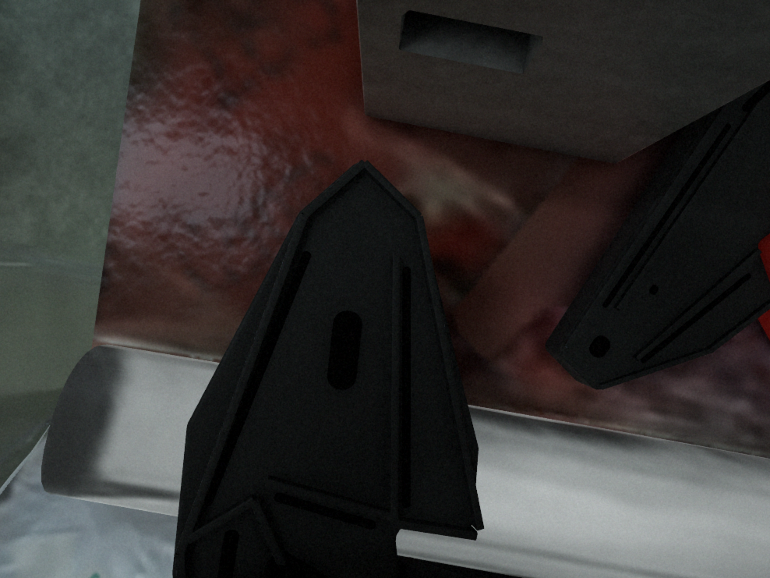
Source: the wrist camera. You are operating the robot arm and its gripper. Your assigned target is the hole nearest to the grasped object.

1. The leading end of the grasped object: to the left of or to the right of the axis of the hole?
Left

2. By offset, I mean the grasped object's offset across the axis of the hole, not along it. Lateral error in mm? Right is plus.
-13.6 mm

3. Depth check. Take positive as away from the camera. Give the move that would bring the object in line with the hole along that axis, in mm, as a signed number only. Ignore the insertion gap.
+3.2

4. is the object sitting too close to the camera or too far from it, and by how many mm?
too close to the camera, 3.2 mm

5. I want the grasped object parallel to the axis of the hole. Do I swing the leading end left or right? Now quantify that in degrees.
Right, 6.0 degrees

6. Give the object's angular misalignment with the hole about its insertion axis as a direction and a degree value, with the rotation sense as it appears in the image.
clockwise 9.6 deg

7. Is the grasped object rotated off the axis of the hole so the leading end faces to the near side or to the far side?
Far side

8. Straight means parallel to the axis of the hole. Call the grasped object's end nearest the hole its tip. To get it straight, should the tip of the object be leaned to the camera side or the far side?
Lean it 3.8° to the camera side.
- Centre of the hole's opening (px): (467, 44)
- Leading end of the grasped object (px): (360, 170)
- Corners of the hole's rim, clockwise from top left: (402, 8), (546, 37), (522, 74), (398, 49)
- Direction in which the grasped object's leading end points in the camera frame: [0.08, -1.00, 0.05]
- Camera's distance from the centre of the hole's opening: 9.2 cm
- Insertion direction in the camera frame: [0.18, -0.98, -0.01]
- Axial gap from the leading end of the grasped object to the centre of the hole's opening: 25.1 mm
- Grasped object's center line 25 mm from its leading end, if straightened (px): (333, 320)
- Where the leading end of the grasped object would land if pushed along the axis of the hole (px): (388, 17)
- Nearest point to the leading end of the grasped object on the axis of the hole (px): (440, 189)
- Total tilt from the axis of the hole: 7.1 degrees
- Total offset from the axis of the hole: 14.0 mm
